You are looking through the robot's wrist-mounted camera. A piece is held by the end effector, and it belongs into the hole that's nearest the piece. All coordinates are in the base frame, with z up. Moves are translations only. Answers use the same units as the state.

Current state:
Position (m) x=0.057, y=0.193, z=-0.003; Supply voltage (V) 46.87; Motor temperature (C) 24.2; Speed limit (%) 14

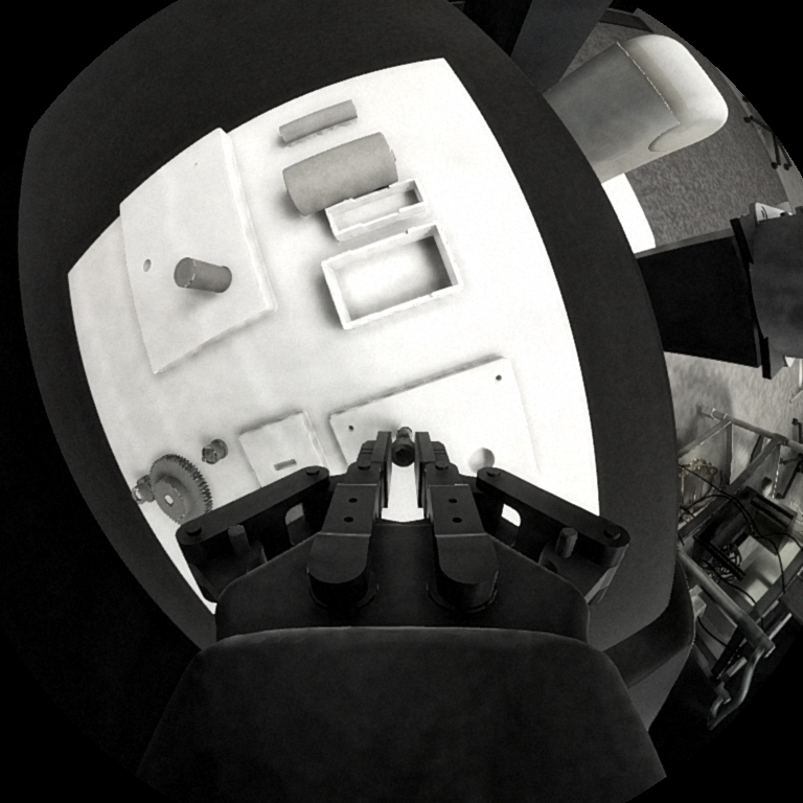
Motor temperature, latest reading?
24.2 C

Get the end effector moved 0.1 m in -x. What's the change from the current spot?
x=-0.100, y=0.000, z=0.000
